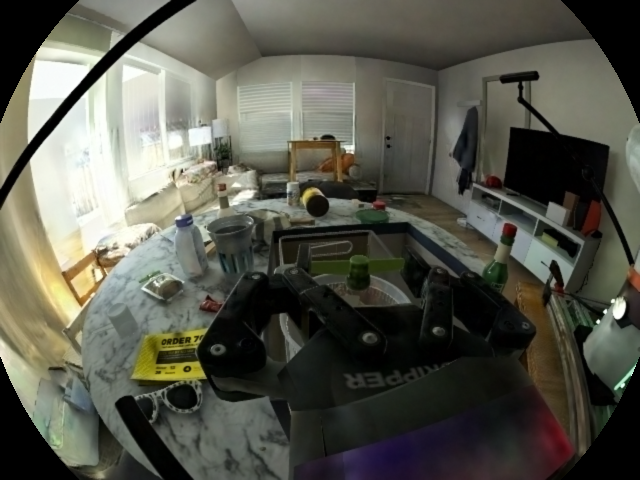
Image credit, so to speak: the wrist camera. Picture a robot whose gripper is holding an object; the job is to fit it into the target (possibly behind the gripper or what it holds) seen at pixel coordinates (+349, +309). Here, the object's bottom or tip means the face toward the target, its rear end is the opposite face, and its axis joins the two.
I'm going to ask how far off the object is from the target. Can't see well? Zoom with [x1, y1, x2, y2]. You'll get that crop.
[230, 220, 490, 480]
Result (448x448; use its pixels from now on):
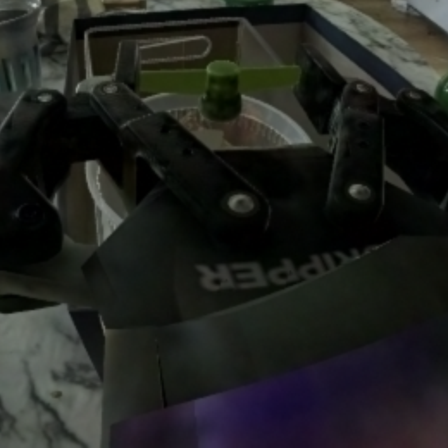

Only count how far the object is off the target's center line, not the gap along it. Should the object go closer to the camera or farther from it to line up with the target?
Farther

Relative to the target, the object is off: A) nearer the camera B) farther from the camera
A

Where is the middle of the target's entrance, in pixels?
[205, 154]

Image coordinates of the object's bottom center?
[219, 112]

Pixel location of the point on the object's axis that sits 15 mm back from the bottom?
[222, 82]

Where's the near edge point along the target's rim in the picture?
[193, 246]

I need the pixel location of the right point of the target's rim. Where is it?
[315, 160]

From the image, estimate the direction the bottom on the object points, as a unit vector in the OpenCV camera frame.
[0.01, 0.90, 0.44]

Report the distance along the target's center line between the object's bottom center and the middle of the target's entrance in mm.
35 mm

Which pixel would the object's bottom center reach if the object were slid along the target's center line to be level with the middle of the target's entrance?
[213, 171]

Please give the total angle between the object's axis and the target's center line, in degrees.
0.6
